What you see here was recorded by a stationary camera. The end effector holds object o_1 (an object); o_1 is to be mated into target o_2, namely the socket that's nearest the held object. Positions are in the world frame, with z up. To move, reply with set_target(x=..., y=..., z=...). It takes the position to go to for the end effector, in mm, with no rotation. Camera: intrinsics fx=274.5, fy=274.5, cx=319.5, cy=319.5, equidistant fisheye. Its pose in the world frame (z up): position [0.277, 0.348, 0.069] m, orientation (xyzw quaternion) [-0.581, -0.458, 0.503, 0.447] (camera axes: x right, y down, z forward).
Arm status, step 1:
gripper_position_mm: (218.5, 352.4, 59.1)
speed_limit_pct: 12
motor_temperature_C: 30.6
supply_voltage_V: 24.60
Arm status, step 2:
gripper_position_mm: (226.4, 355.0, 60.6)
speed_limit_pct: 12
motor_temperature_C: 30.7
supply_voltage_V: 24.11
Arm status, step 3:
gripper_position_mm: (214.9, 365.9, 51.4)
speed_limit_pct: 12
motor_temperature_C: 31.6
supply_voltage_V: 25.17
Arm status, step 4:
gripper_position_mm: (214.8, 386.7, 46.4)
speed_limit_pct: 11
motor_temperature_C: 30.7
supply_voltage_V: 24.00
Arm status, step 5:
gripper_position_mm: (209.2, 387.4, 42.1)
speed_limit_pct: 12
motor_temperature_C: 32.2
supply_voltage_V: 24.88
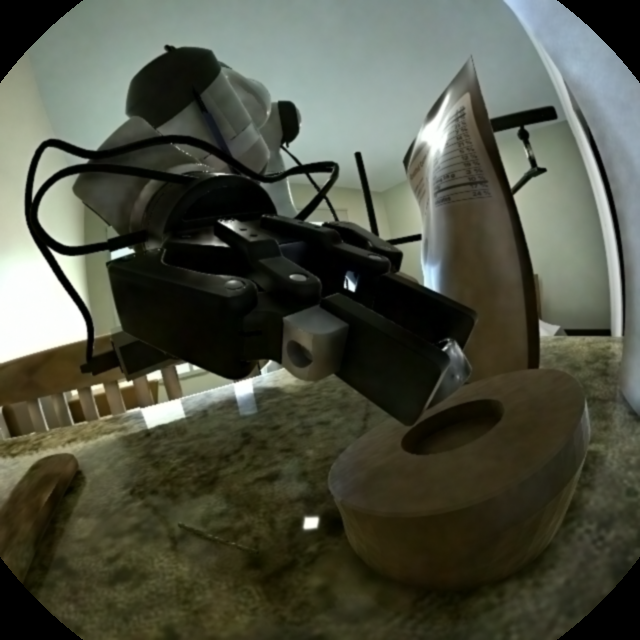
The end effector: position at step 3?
(214.9, 365.9, 51.4)
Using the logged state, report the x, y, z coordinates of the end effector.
(209.2, 387.4, 42.1)
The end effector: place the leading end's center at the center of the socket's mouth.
set_target(x=217.9, y=389.2, z=33.3)
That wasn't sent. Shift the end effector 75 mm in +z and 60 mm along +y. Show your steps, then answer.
Now at (209.2, 387.4, 42.1)
Move by (0.0, 60.0, 75.0)
x: 209.2 + 0.0 = 209.2
y: 387.4 + 60.0 = 447.4
z: 42.1 + 75.0 = 117.1
Answer: set_target(x=209.2, y=447.4, z=117.1)
